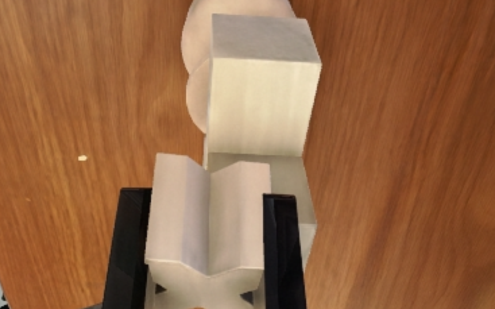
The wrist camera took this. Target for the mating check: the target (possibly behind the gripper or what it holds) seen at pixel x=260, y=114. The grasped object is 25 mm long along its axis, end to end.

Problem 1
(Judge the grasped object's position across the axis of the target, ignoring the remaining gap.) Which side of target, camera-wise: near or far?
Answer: Near.
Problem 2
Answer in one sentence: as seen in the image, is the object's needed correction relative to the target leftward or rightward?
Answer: Its needed correction is rightward.
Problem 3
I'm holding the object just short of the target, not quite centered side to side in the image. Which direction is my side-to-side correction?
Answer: Rightward.
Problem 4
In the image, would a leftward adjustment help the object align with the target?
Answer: No
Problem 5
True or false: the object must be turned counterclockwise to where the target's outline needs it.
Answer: True
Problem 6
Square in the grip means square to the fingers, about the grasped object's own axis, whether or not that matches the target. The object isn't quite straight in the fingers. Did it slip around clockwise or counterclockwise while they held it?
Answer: It slipped around clockwise, 5 degrees.
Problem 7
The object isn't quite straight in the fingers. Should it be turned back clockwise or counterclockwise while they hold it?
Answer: It should be turned back counterclockwise, 5 degrees.
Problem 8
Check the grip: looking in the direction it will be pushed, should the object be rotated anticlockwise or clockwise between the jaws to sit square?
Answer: It should be rotated anticlockwise between the jaws.
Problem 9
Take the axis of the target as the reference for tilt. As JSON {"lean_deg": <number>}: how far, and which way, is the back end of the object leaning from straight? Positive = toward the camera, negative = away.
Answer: {"lean_deg": -11}
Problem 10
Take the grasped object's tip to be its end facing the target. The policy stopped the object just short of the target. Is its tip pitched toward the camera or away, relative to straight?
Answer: Its tip is pitched toward the camera.
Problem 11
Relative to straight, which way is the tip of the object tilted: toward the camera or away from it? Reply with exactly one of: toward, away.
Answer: toward
